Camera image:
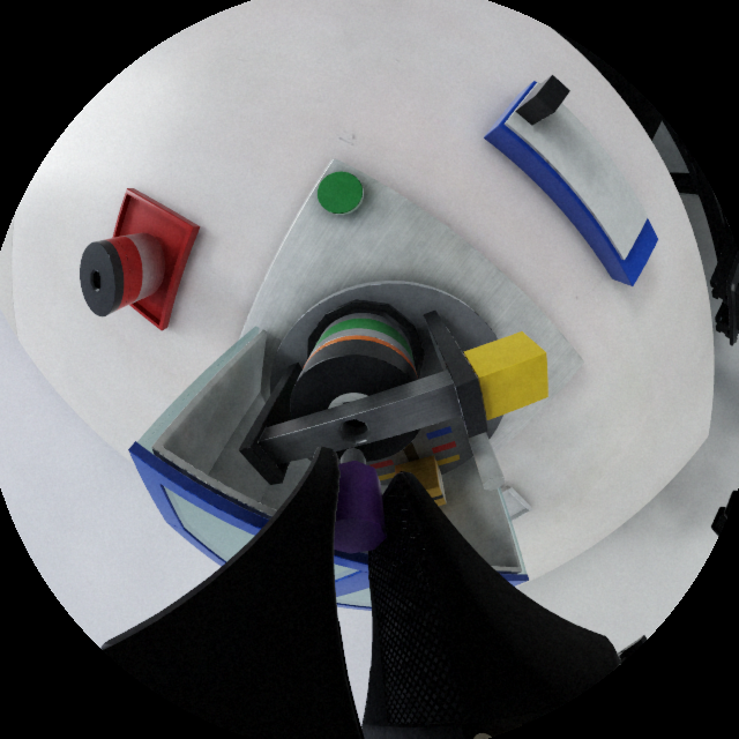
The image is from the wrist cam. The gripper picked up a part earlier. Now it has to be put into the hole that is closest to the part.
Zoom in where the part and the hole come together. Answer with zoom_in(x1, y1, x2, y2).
zoom_in(290, 390, 430, 530)
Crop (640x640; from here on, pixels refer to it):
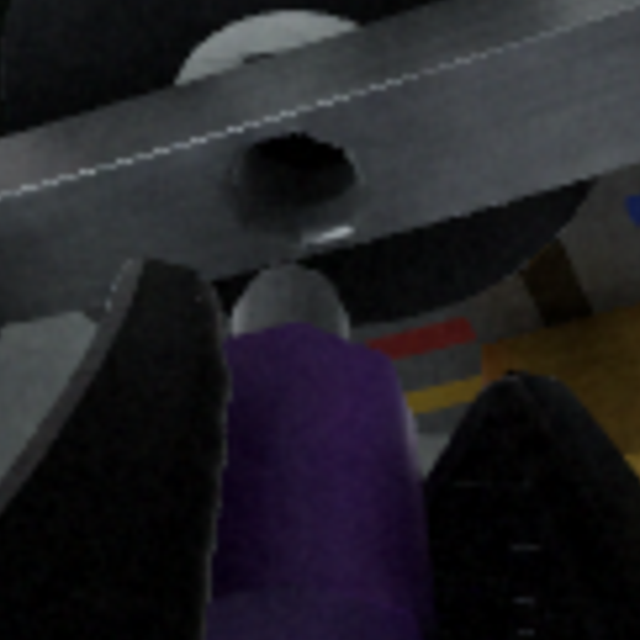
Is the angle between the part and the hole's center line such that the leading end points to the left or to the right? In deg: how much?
Left, 4°
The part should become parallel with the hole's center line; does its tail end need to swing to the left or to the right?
Left
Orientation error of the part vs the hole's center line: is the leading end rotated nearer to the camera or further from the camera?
Further
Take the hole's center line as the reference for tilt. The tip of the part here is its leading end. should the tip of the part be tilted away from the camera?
no
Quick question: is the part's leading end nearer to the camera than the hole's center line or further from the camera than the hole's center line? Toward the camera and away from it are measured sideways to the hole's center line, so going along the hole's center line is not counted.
Further
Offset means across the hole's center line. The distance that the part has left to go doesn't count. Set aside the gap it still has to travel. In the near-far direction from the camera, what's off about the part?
It's too far from the camera.
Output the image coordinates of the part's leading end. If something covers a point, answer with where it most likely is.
(290, 291)
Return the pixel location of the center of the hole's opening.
(296, 191)
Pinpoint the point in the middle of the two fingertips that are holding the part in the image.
(292, 453)
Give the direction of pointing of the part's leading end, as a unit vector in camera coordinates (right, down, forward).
[-0.04, -0.33, 0.94]
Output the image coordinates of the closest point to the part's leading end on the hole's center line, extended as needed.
(291, 225)
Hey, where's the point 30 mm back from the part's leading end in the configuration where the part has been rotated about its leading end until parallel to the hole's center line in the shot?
(247, 633)
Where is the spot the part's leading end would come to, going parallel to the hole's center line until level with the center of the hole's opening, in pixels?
(294, 257)
